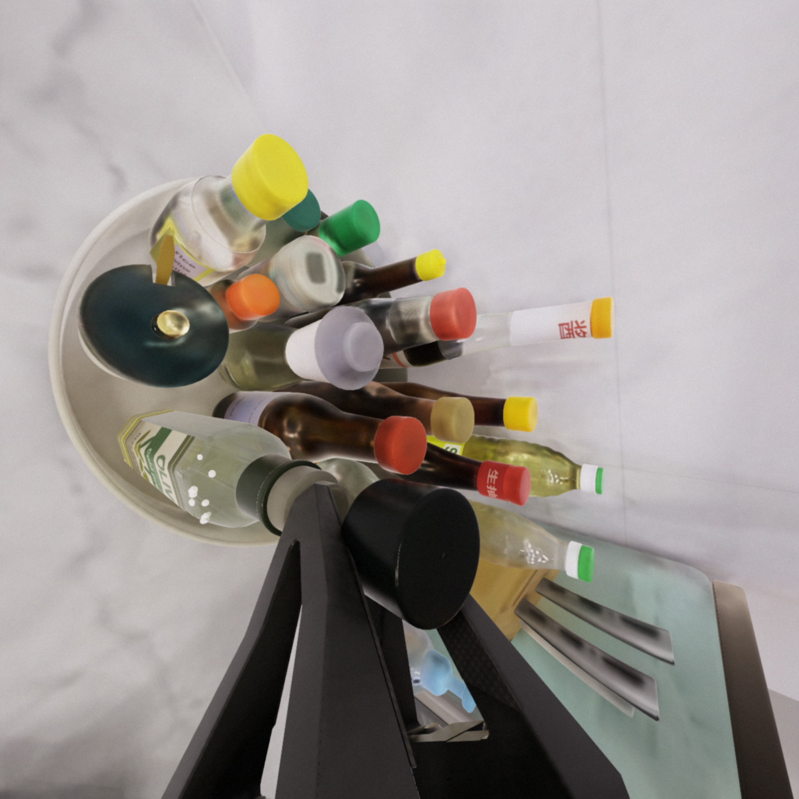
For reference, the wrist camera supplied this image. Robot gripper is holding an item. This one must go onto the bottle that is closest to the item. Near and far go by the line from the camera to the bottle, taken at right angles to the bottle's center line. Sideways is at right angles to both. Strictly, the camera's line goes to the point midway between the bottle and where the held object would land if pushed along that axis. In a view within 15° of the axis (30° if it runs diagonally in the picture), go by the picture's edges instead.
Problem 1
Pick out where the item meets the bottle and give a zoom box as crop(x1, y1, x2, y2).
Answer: crop(250, 370, 540, 660)
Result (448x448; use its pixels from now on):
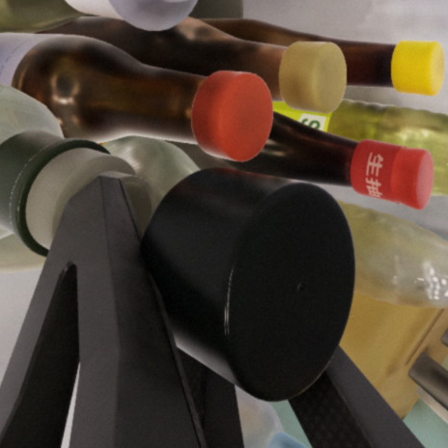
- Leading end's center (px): (207, 251)
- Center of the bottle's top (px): (124, 219)
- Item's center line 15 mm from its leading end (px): (267, 274)
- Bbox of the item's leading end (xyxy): [135, 166, 264, 344]
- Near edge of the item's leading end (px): (145, 225)
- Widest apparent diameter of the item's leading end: 181 px
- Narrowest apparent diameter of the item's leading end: 123 px
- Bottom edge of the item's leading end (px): (174, 342)
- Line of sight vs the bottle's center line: 42°
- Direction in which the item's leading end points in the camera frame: [-0.67, 0.08, 0.73]
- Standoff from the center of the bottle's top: 2.62 cm
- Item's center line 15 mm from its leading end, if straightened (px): (274, 280)
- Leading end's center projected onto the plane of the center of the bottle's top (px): (120, 214)
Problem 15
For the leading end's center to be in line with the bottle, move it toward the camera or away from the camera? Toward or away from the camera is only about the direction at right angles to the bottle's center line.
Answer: Away
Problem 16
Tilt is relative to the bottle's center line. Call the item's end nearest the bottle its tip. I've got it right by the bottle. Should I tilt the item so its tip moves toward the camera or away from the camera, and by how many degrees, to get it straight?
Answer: Tip toward the camera, 9°
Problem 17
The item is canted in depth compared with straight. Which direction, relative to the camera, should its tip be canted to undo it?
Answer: Toward the camera
